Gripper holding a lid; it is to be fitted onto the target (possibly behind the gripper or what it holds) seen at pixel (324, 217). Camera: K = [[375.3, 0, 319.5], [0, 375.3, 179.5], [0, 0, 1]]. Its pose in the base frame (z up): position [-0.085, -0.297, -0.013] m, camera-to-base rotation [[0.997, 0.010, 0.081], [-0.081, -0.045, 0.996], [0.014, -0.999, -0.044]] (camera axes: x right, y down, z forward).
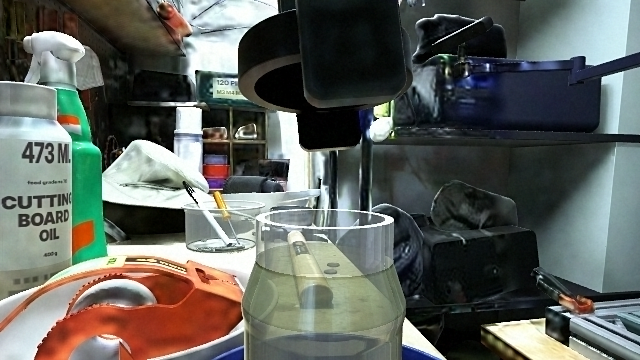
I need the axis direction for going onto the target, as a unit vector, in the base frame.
[0.00, 0.00, -1.00]
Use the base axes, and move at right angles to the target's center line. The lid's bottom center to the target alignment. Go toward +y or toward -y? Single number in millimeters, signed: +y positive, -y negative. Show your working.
Move to the right ≈ 0.4 mm, along [1.00, -0.09, 0.00]
Move further from the camera ≈ 0.1 mm, along [0.09, 1.00, 0.00]
y: 0.4 × -0.09 + 0.1 × 1.0 = 0.1 mm
Answer: 0.1
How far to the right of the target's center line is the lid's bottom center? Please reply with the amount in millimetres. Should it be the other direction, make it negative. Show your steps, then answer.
Bottom at (325, 89), target at (324, 217)
Gap along the axis ≈ 37.3 mm
Pushed straight on, it lands at (323, 217)
Its miss has a component of 1.4 px to the left
Scale that way ≈ 3.38 px/mm
Offset = 1.4 / 3.38 = 0.4 mm
Answer: -0.4
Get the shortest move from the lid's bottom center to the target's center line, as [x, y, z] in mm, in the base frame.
[0.4, 0.1, 0.0]
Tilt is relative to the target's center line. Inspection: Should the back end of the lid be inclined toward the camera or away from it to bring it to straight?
The back end should be inclined 9° toward the camera.
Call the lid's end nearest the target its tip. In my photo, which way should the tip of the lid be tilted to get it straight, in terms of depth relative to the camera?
Away from the camera
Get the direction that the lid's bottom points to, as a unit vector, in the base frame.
[0.03, -0.16, -0.99]
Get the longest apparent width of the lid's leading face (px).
175
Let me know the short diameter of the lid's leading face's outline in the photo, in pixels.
63
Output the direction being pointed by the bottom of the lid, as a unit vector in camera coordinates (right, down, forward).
[0.03, 0.99, -0.12]
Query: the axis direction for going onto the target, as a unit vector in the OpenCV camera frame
[-0.01, 1.00, 0.04]
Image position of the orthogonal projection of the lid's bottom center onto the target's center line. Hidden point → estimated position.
(326, 90)
